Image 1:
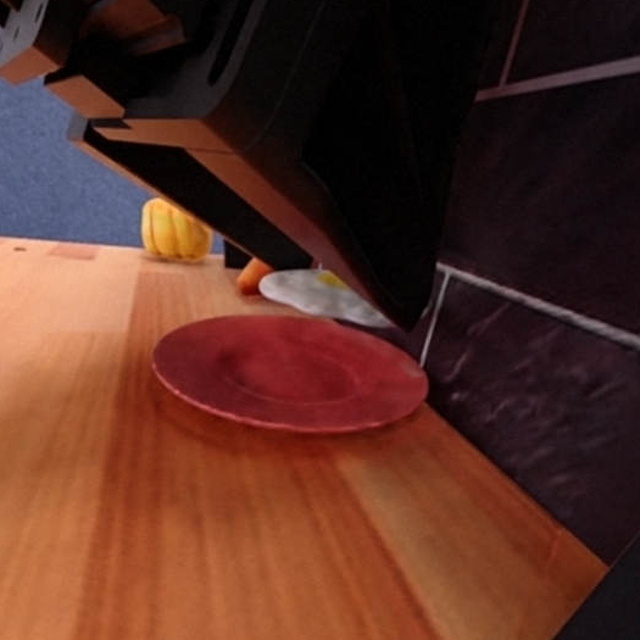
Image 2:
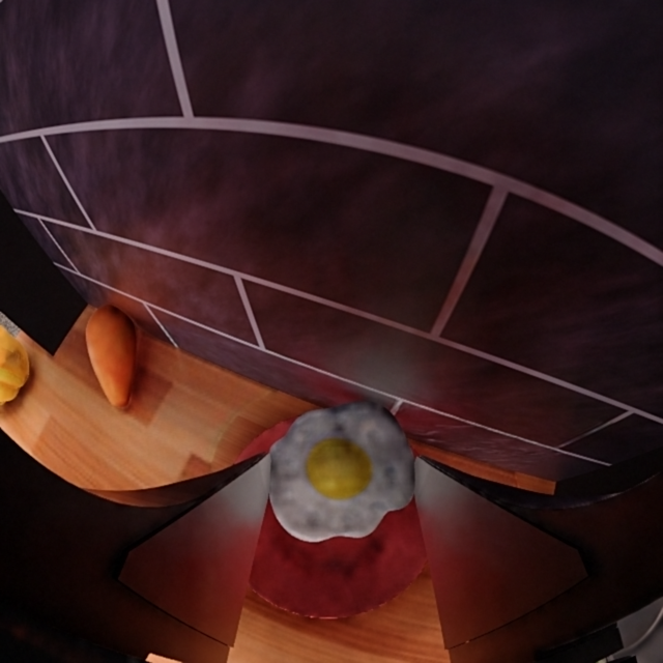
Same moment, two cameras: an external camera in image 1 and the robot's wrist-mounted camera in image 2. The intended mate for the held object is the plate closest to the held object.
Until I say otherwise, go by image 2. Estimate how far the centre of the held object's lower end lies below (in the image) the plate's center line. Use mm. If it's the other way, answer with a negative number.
-18.1
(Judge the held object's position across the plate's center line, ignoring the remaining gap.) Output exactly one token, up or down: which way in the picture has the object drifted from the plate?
up
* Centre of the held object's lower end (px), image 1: (346, 302)
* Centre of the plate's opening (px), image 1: (296, 357)
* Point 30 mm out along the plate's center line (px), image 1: (304, 269)
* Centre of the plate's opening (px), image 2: (331, 516)
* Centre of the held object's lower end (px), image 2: (340, 470)
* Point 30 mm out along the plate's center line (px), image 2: (331, 517)
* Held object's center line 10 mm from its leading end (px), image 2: (340, 467)
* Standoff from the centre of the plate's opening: 19.4 mm
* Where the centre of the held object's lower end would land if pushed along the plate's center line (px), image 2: (338, 476)
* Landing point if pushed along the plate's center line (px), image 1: (338, 353)
